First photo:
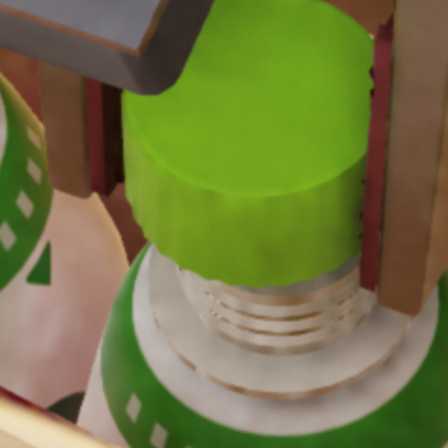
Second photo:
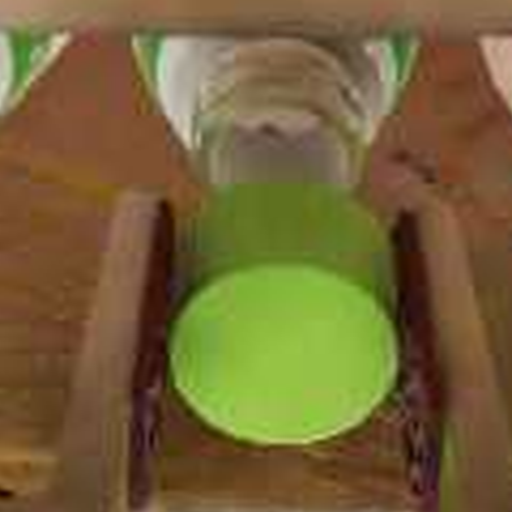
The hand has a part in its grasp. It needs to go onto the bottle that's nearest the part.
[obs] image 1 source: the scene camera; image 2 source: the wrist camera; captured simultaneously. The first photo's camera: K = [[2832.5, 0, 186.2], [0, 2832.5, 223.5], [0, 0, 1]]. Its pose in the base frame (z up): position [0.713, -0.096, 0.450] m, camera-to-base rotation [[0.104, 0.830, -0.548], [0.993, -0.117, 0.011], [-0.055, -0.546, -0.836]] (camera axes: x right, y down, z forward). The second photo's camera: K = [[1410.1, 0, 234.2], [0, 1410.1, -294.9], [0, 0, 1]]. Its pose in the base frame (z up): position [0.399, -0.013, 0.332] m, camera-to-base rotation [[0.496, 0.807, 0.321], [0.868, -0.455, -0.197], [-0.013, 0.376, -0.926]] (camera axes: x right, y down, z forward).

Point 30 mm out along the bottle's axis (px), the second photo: [282, 320]
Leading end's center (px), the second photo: [281, 269]

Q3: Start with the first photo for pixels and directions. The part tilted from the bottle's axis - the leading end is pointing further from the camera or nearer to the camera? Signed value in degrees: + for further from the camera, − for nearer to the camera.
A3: -2.9

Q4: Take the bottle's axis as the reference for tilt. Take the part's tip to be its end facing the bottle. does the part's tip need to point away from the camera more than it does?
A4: yes
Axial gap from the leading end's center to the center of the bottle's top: 15 mm
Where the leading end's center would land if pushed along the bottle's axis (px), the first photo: [264, 247]
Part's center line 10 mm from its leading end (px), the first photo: [259, 123]
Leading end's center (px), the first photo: [260, 176]
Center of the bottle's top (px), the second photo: [278, 163]

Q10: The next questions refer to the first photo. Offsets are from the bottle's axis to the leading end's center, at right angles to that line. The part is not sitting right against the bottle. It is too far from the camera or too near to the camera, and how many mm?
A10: Too near to the camera, by 5 mm.

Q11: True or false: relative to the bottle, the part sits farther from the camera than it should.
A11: False
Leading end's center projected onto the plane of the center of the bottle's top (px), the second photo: [279, 194]
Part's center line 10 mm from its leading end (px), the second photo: [282, 321]
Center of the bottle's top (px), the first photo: [280, 209]
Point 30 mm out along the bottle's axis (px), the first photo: [273, 62]

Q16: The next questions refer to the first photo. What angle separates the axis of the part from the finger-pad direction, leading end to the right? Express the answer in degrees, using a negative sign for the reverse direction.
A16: -0.8

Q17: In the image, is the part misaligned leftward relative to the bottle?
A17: Yes

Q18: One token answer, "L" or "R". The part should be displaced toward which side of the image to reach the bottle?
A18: R
